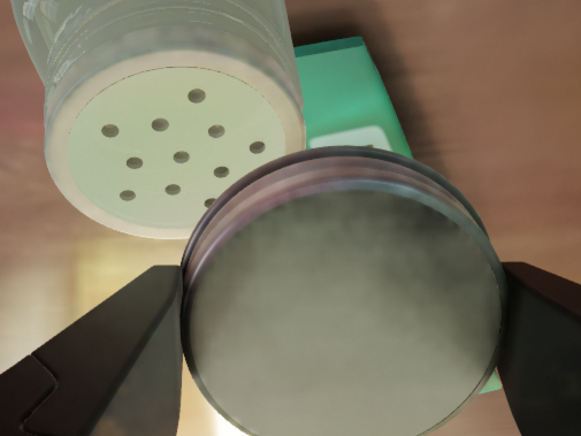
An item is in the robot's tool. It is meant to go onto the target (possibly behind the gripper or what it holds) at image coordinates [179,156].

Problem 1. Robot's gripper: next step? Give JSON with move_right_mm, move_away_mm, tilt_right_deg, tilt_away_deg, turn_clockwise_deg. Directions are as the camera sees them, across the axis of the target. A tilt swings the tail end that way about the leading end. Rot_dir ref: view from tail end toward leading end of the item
{"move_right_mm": -19.0, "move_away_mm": -12.4, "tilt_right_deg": 3, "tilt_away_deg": 26, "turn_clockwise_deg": 0}
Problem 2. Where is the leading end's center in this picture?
(334, 293)
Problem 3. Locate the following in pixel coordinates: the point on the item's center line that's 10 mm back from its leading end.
(342, 330)
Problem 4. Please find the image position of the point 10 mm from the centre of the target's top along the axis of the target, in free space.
(183, 206)
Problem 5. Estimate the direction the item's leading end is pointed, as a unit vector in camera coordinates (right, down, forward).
[0.03, -0.41, 0.91]
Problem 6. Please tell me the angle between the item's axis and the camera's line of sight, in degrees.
30 degrees
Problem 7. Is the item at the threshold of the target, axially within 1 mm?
no
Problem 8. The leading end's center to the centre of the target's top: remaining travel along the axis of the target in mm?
20 mm
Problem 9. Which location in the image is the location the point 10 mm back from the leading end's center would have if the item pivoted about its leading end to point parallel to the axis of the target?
(348, 353)
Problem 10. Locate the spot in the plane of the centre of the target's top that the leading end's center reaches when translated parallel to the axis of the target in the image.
(309, 191)
